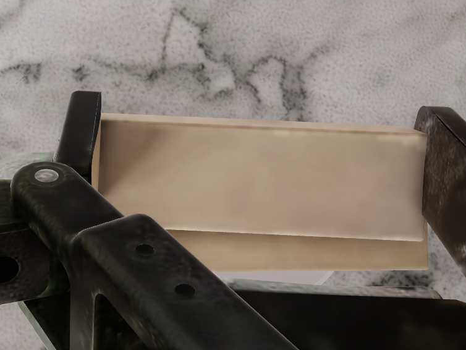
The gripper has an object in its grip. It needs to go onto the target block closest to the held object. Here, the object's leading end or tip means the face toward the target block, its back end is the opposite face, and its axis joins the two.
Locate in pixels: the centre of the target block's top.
[288, 224]
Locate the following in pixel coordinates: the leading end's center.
[247, 168]
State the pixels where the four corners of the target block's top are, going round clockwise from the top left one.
[143, 175], [428, 176], [431, 272], [142, 273]
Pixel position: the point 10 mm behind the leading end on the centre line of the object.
[255, 177]
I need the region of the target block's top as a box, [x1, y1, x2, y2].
[142, 175, 431, 273]
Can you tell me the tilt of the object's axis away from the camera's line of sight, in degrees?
15
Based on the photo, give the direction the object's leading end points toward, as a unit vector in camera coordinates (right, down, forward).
[0.03, -0.08, 1.00]
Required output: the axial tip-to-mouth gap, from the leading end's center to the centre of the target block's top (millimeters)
11
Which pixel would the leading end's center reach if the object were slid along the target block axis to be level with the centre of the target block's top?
[236, 167]
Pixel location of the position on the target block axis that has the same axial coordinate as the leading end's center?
[303, 229]
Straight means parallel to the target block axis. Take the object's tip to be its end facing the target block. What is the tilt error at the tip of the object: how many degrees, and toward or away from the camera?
3° away from the camera
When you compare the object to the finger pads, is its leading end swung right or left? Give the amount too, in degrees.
0°
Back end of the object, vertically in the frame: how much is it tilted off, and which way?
10°, down
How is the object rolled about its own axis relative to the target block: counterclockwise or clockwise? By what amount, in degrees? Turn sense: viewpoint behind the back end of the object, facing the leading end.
2° clockwise
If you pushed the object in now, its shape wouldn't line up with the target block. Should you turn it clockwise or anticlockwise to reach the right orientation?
Turn it anticlockwise.
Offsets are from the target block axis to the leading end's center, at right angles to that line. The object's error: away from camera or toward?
Toward the camera.
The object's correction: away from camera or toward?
Away from the camera.
